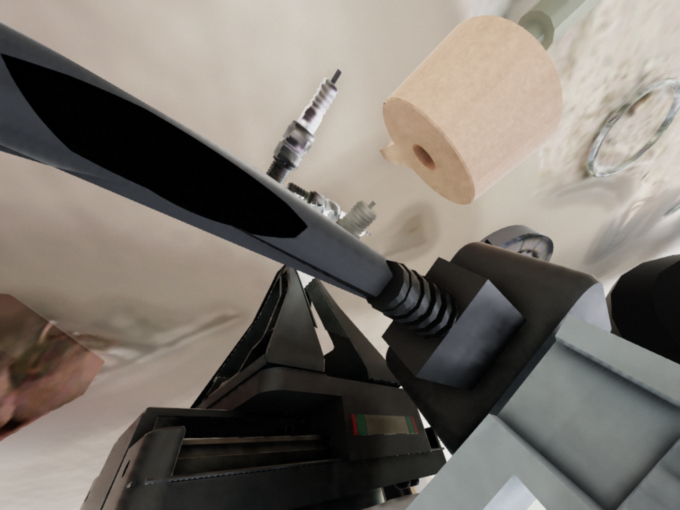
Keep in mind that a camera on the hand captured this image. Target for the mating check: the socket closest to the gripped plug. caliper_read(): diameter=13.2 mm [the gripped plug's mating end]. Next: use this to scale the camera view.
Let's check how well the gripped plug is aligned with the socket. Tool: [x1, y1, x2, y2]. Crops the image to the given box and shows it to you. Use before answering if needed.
[300, 110, 440, 250]
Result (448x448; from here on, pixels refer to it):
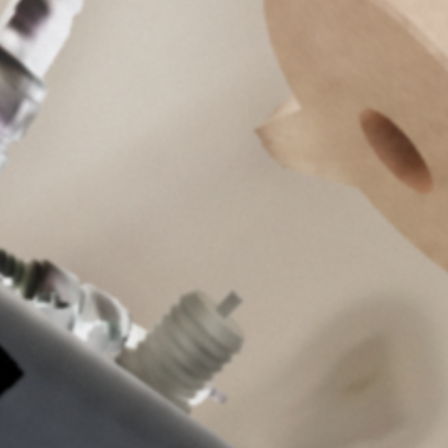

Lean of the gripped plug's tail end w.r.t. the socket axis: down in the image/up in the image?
Down

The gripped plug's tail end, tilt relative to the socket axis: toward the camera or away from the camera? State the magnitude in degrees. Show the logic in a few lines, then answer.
If it were straight, the gripped plug would be seen about 88° from end-on
It's seen about 97° from end-on
Its tail end leans 97 - 88 = 9° away from the camera, so its leading end points toward the camera
Answer: 9° away

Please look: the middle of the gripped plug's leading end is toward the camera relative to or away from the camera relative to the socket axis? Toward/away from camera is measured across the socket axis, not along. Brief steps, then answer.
Leading end at x=239, y=293, socket at x=395, y=152
Gap along the axis ≈ 29.1 mm
Pushed straight in, it lands at x=391, y=153
Its miss has a component of 3.7 px away from the camera
Scale that way ≈ 2.27 px/mm
Offset = 3.7 / 2.27 = 1.6 mm
Answer: Away
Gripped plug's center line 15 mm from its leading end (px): x=174, y=361
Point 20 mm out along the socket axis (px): x=286, y=252
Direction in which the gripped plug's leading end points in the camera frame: [0.65, -0.65, -0.40]
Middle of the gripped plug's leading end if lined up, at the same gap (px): x=240, y=294
